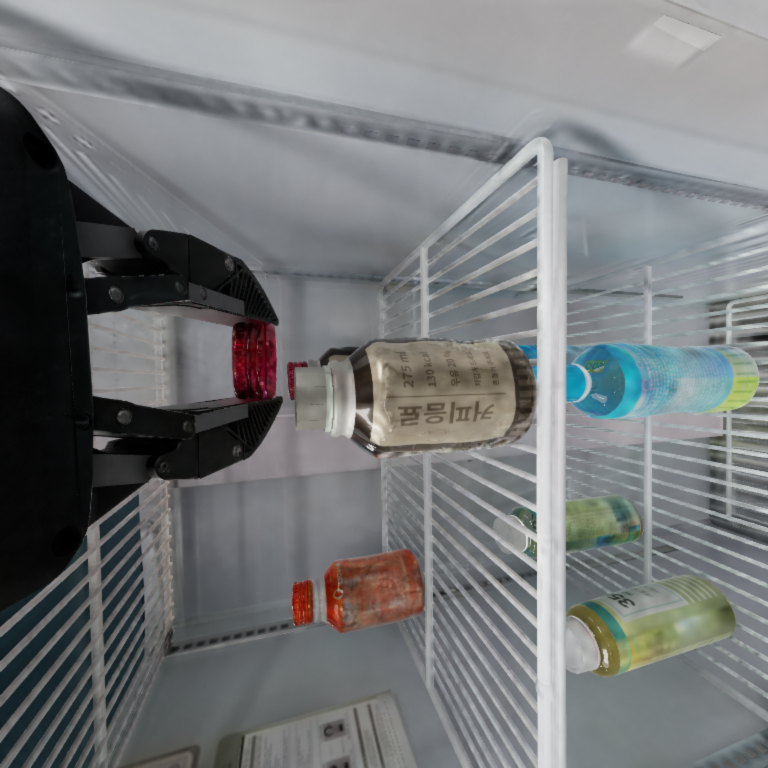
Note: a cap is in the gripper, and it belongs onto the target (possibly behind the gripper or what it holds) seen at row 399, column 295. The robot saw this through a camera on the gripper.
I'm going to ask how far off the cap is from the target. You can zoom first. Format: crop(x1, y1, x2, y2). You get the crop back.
crop(130, 260, 340, 470)
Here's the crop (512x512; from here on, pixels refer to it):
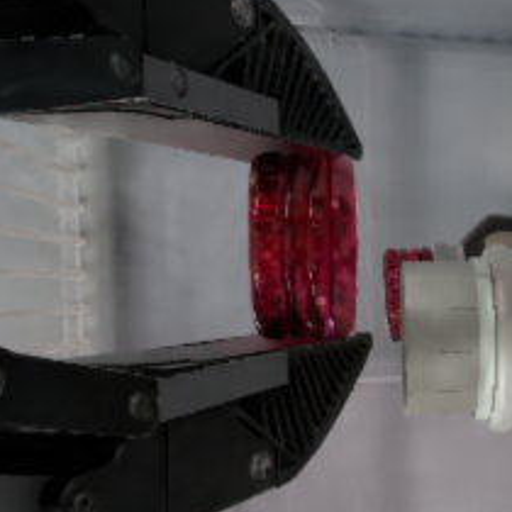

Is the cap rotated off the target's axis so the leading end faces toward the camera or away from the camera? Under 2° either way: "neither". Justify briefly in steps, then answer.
If it were straight, the cap would be seen about 91° from end-on
It's seen about 87° from end-on
Its tail end leans 91 - 87 = 4° toward the camera, so its leading end points away from the camera
=> away

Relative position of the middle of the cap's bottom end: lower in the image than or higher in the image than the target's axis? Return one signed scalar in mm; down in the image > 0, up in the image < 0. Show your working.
Leading end at [354, 247], target at [403, 339]
Gap along the axis ≈ 9.5 mm
Pushed straight on, it lands at [401, 246]
Its miss has a component of 93.0 px up in the image
Scale that way ≈ 4.71 px/mm
Offset = 93.0 / 4.71 = 19.7 mm
=> -19.7

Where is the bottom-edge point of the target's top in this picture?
[405, 417]

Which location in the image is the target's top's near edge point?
[406, 344]

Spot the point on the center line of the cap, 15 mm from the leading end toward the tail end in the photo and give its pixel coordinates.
[276, 246]

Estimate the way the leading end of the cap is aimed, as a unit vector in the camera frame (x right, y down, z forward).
[0.94, -0.02, 0.35]
